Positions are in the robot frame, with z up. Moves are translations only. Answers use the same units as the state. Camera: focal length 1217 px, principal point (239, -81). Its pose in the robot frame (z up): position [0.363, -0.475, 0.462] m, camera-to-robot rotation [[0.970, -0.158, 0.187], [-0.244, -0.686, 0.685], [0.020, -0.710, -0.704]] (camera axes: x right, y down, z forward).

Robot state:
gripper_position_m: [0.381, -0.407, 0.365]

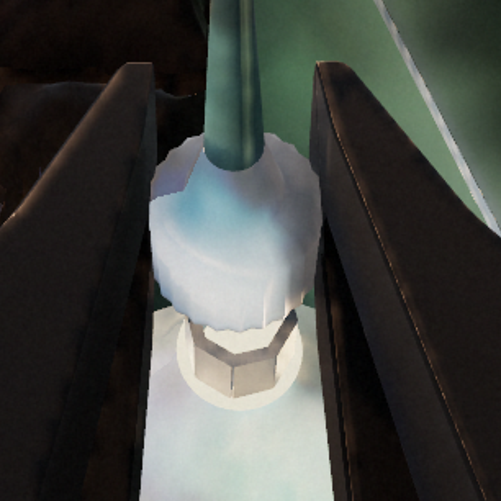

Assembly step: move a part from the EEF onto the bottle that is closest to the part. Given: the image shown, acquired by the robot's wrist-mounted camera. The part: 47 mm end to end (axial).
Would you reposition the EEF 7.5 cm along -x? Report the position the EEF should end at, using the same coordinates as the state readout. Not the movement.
[0.306, -0.407, 0.365]
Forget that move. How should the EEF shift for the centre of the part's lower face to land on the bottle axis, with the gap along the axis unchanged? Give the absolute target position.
[0.383, -0.403, 0.365]
